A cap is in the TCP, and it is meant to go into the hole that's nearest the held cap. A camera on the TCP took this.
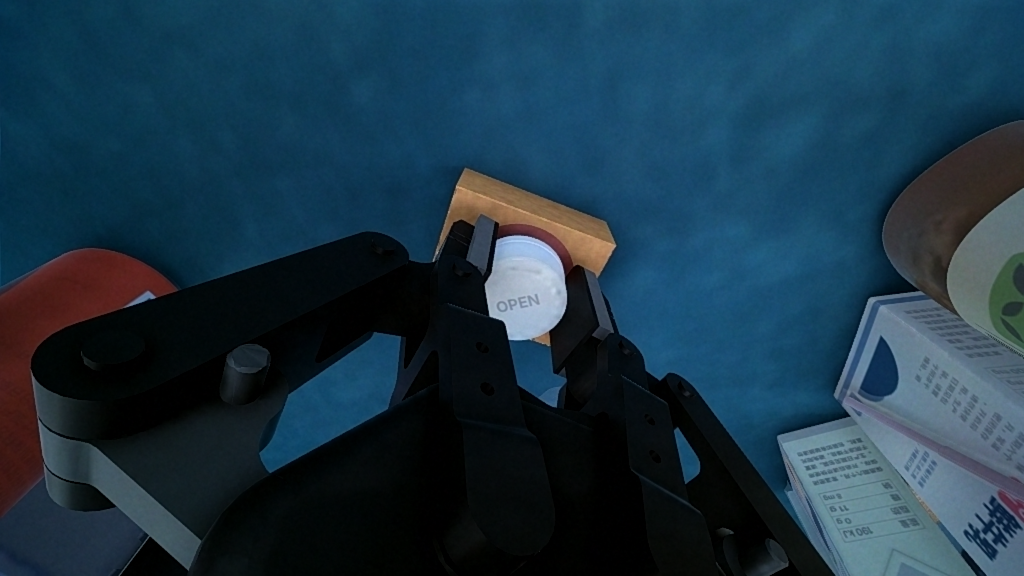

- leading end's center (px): (517, 277)
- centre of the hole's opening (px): (517, 276)
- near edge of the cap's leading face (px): (519, 235)
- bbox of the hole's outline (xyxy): [472, 235, 562, 313]
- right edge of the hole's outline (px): (562, 278)
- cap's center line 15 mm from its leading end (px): (517, 299)
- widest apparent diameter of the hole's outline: 90 px
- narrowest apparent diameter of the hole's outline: 78 px
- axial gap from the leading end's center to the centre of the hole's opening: 6.0 mm
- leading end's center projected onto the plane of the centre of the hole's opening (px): (518, 269)
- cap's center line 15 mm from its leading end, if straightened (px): (517, 300)
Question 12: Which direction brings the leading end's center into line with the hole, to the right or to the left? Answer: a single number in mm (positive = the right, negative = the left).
-0.2
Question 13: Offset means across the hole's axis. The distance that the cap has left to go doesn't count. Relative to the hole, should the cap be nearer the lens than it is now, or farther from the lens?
Farther
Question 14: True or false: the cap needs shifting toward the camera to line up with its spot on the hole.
False
